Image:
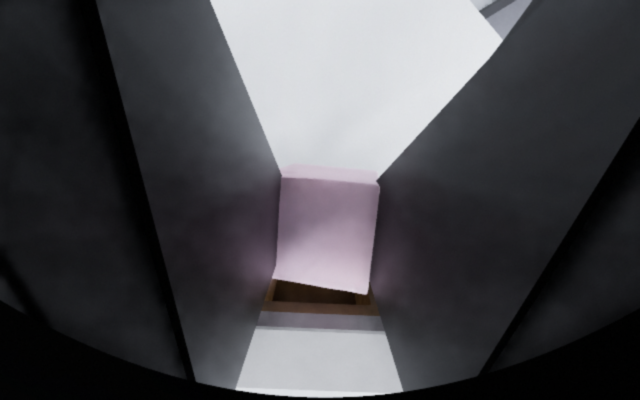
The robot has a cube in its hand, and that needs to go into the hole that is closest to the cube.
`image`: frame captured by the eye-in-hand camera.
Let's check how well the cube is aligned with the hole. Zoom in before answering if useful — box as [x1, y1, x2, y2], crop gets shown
[220, 170, 420, 370]
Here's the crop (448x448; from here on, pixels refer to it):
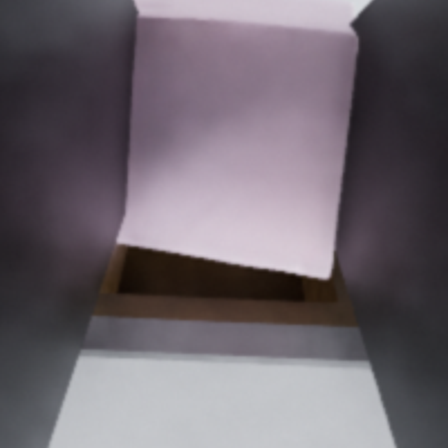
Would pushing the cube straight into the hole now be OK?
No. Swing the cube's rear end 9 deg toward the camera, pivoting on its leading end. Twist it 11 deg counterclockwise, as seen from its rear end. Move the cube 1 mm left. Then push it straight in.
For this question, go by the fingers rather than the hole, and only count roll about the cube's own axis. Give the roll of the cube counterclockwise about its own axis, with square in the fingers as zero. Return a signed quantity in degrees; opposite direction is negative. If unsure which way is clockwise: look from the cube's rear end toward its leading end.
-11
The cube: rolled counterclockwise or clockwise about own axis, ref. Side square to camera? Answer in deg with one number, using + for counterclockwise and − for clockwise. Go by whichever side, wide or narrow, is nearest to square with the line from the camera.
-8
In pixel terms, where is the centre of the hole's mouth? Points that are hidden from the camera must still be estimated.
(217, 219)
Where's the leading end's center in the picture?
(227, 205)
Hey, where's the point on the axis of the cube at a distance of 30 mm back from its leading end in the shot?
(241, 30)
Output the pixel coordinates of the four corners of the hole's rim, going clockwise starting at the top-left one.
(128, 159), (307, 167), (340, 304), (89, 292)
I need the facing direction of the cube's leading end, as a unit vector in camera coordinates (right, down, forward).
[-0.07, 0.96, 0.25]
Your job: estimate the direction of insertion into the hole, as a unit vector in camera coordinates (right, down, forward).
[-0.06, 0.92, 0.39]
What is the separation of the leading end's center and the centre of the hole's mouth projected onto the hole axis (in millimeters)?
4 mm
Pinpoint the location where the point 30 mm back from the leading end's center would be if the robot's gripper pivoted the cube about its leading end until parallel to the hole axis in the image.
(238, 38)
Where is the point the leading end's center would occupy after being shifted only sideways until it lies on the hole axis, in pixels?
(218, 202)
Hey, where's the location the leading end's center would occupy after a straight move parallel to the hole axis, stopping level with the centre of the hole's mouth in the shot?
(225, 222)
